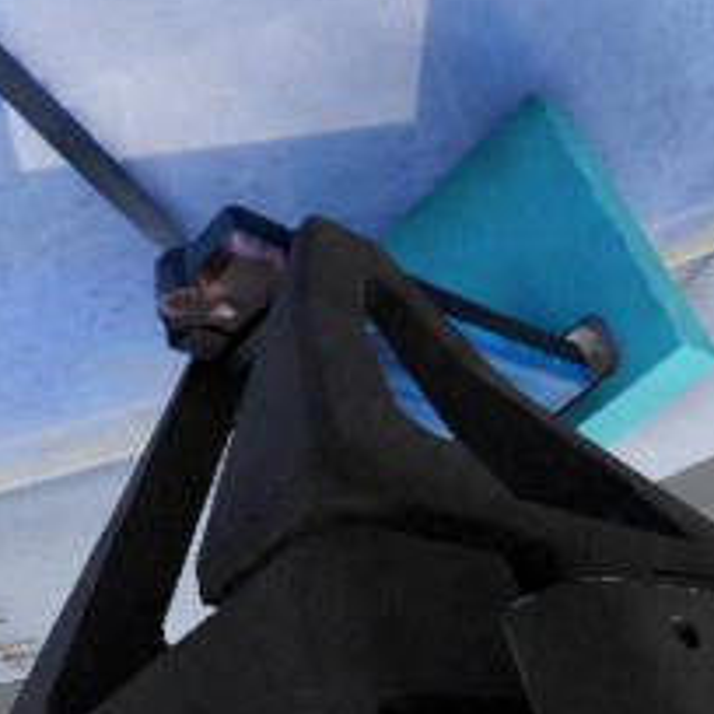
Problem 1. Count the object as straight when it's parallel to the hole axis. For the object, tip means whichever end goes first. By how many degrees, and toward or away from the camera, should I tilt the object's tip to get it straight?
3 degrees, away from the camera.
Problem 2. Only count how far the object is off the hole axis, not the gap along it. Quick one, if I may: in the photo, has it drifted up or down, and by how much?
Down, 3.4 mm
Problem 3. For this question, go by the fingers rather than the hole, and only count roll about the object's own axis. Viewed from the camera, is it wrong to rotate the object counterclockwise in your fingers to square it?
No
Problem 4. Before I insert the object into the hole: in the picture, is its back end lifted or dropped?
Lifted
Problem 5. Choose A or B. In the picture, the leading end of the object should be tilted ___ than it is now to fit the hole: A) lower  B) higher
B
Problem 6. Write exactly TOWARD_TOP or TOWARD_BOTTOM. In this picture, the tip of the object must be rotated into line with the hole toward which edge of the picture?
TOWARD_TOP
